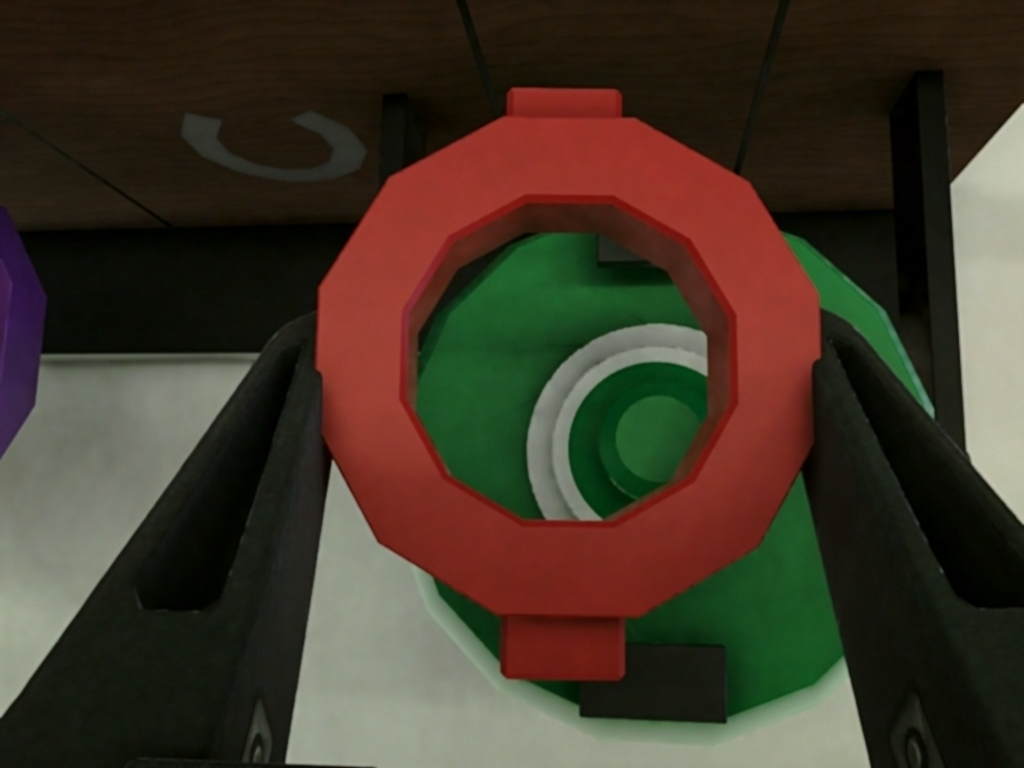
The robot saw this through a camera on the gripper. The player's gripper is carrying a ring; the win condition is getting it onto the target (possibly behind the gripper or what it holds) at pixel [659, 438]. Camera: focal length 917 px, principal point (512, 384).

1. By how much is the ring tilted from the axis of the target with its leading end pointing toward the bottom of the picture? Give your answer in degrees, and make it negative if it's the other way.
-1
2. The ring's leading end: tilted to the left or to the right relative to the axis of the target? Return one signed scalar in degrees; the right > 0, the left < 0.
-8
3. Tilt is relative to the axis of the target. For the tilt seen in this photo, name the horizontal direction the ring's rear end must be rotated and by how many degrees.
Left, 8°
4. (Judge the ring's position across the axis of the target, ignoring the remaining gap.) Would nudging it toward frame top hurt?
Yes
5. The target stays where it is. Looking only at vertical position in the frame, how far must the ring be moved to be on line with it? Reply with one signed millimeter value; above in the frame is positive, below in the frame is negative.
-6 mm
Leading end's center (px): (562, 374)
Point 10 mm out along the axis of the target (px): (661, 431)
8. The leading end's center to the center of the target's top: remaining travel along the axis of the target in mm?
Unclear from nearly end-on: roughly 19 to 35 mm. A side view would help.
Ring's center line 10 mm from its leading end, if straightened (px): (555, 360)
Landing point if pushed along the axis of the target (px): (573, 401)
